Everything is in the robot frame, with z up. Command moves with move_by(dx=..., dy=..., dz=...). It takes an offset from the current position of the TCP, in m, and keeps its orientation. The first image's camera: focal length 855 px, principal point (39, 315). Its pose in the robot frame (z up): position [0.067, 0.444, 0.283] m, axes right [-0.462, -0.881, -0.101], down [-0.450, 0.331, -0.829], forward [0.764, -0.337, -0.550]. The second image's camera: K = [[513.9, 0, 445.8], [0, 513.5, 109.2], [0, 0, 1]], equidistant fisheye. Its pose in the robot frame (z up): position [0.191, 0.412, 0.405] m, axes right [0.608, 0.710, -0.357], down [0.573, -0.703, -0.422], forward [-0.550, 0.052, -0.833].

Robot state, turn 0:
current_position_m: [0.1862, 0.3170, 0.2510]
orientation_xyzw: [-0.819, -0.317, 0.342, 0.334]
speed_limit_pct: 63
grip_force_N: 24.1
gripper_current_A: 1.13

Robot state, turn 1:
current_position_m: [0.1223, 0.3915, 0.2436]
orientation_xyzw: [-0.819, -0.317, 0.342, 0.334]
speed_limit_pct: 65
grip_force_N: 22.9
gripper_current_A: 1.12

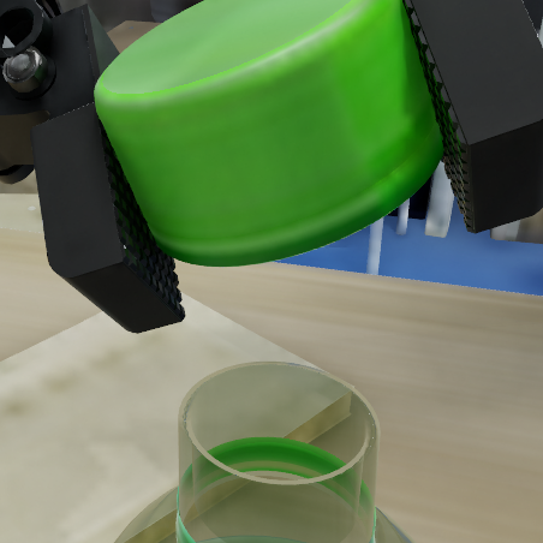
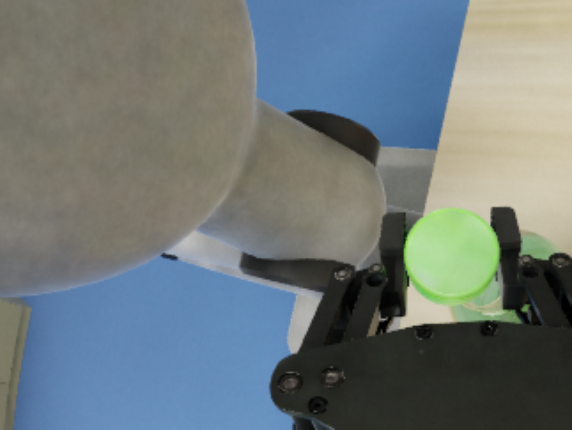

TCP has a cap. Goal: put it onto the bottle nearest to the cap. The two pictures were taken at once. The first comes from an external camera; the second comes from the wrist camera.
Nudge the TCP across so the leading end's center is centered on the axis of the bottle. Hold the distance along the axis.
move_by(dx=0.0010, dy=-0.0014, dz=0.0000)

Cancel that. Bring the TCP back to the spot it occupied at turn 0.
move_by(dx=0.0639, dy=-0.0745, dz=0.0074)
